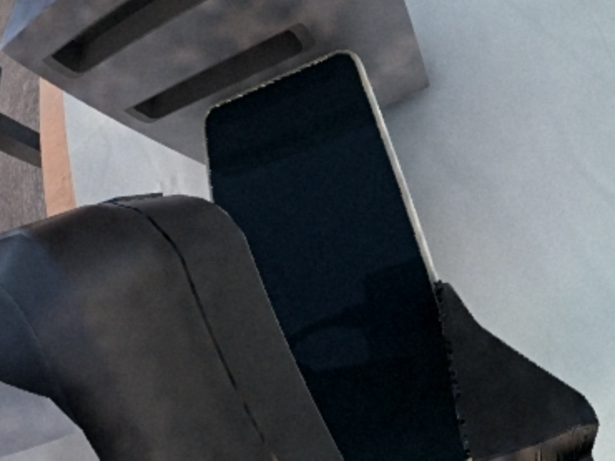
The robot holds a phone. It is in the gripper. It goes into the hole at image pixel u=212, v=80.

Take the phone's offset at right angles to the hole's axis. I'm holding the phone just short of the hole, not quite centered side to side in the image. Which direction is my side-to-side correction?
Leftward.
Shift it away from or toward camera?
Toward
